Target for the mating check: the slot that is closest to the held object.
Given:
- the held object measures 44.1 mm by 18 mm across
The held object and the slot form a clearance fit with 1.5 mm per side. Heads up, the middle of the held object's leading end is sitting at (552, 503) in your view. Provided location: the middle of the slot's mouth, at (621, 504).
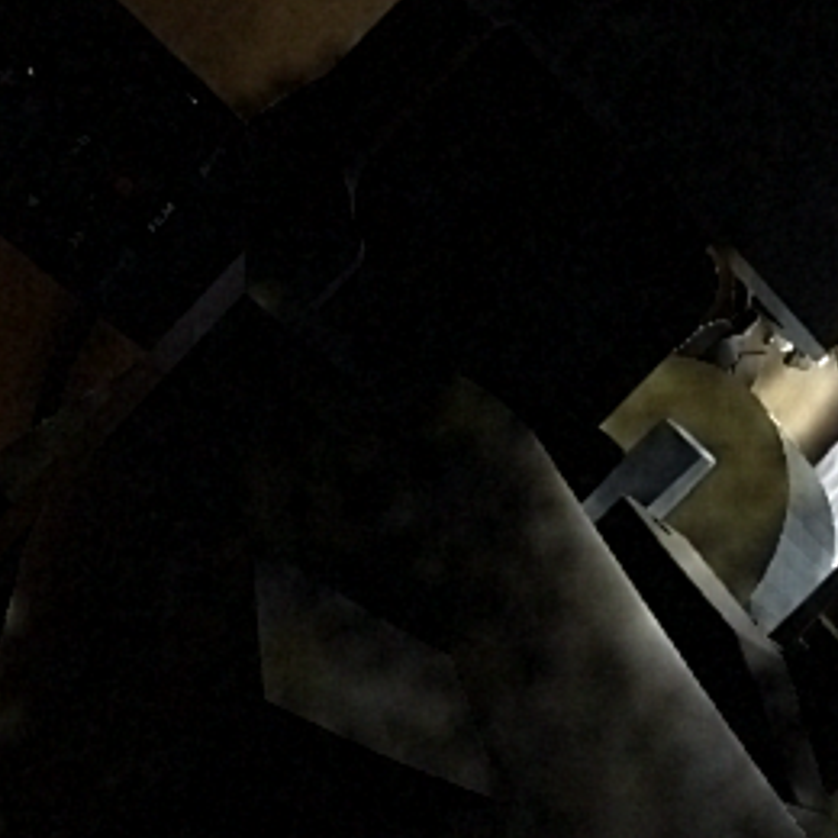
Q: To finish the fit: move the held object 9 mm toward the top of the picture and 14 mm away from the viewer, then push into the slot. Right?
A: No. That move goes the wrong way. Swing the held object's rear end 10 deg toward the viewer, pivoting on its leading end. Roll it 5 deg clockwise, as seen from its rear end. Shift the held object 9 mm toward the top of the picture and 14 mm toward the viewer. Then slide it straight in.
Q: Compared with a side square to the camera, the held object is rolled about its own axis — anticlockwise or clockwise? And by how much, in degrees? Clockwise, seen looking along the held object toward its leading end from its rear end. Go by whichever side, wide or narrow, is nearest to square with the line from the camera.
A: Clockwise, 11 deg
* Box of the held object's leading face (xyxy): [486, 432, 625, 581]
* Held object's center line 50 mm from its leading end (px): (412, 404)
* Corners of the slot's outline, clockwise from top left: (528, 539), (668, 412), (719, 464), (569, 598)
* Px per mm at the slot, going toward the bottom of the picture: 4.1
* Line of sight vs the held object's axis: 46 deg
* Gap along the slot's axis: 4 mm
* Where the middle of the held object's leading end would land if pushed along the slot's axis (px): (559, 508)
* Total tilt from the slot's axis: 10 deg
